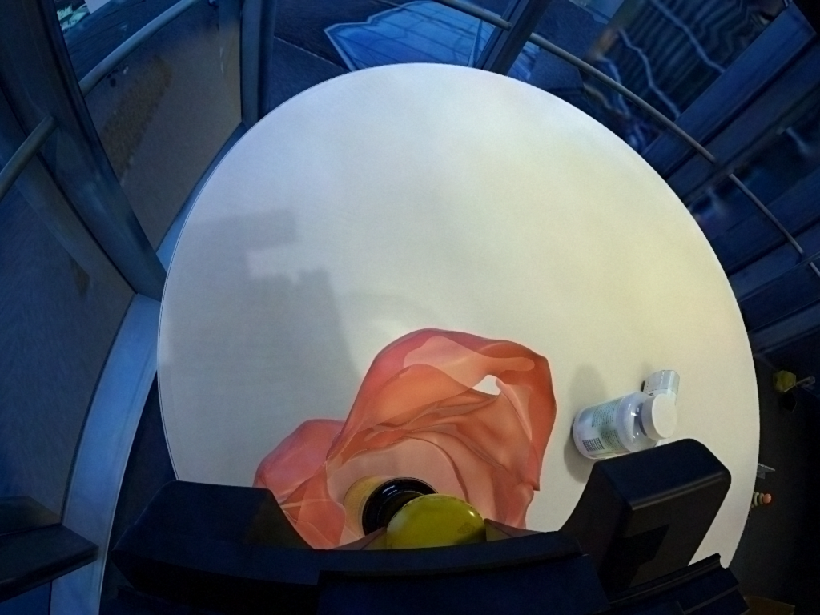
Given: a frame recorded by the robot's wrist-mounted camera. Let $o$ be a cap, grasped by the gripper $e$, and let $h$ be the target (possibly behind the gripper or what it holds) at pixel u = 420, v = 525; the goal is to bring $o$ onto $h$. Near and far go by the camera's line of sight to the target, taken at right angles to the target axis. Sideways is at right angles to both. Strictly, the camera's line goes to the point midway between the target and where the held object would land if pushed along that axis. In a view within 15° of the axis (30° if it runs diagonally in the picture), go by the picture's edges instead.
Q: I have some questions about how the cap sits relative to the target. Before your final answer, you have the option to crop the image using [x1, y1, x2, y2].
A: [320, 405, 530, 615]
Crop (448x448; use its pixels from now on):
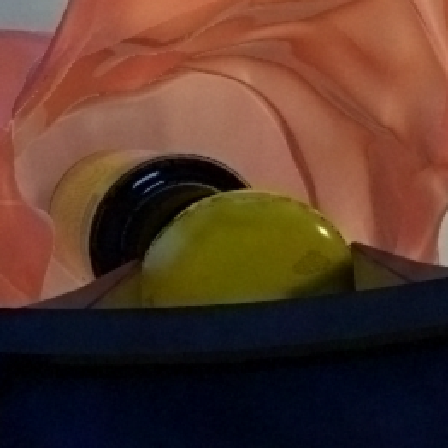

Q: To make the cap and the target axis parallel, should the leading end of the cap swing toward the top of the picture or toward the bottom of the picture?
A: Down

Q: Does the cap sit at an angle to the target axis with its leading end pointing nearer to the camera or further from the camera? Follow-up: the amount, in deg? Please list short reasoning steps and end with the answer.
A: Leading end at (248, 286)
10 mm back along its center line: (249, 298)
If it were straight, that would be at (268, 295)
The difference has a component of 15.2 px nearer to the camera
At about 4.98 px/mm, that's 15.2 / 4.98 = 3.1 mm
Its rear end leans asin(3.1 / 10) = 18° that way, so its leading end points further from the camera
Answer: 18 deg further

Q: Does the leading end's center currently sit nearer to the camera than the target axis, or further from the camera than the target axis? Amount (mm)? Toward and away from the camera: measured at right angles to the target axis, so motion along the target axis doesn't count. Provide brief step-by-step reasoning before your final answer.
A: Leading end at (248, 286), target at (214, 256)
Gap along the axis ≈ 37.7 mm
Pushed straight on, it lands at (188, 260)
Its miss has a component of 21.7 px nearer to the camera
Scale that way ≈ 3.98 px/mm
Offset = 21.7 / 3.98 = 5.5 mm
Answer: 5.5 mm nearer
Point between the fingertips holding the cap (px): (241, 270)
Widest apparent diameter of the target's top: 130 px
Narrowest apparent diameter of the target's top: 122 px
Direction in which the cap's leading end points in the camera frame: [0.05, 0.37, 0.93]
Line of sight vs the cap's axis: 12 deg
